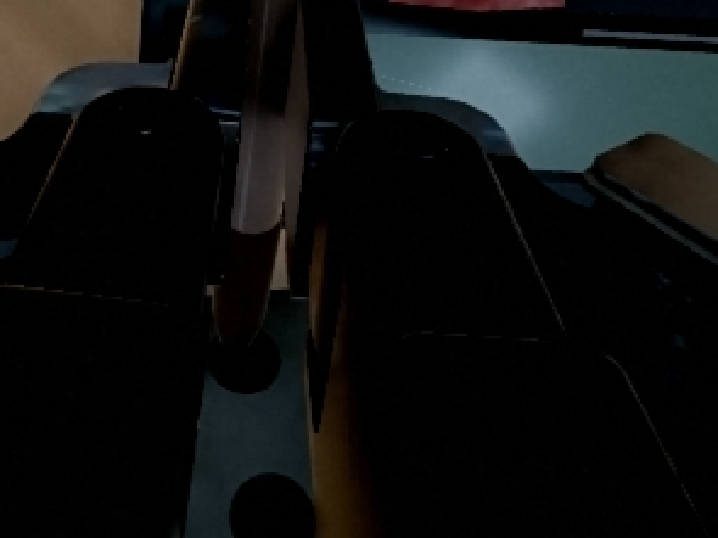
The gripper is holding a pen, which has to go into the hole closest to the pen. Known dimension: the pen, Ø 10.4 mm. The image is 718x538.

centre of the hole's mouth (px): (244, 358)
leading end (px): (234, 349)
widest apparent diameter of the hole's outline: 75 px
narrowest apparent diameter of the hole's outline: 66 px
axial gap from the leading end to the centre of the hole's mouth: 2.1 mm
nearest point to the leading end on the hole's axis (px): (244, 350)
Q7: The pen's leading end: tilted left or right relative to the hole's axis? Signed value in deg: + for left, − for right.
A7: 0
